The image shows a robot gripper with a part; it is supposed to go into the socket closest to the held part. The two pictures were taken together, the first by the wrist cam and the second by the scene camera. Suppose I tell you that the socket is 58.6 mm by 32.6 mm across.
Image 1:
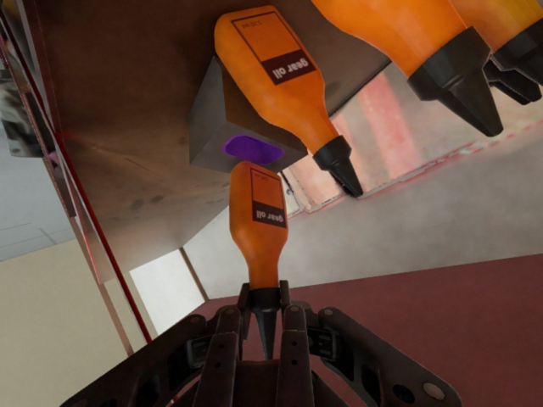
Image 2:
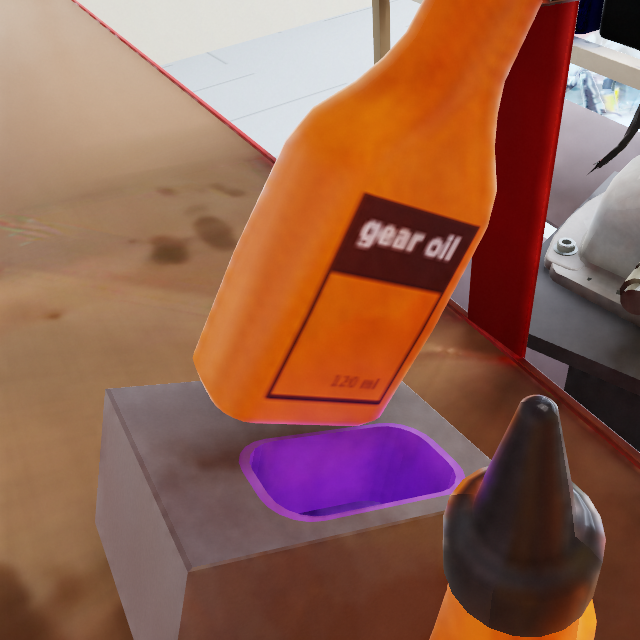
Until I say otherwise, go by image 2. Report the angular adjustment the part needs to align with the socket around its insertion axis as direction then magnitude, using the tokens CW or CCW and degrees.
CW 2

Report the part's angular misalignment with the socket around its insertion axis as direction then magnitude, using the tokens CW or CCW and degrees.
CCW 2

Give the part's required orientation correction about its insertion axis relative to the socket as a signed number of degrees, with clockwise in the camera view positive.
2°

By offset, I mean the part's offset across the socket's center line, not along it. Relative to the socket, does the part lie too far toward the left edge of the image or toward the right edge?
It lies too far toward the left edge.

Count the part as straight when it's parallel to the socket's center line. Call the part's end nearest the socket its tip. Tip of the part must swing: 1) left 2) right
2

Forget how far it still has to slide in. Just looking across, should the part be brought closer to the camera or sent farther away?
closer
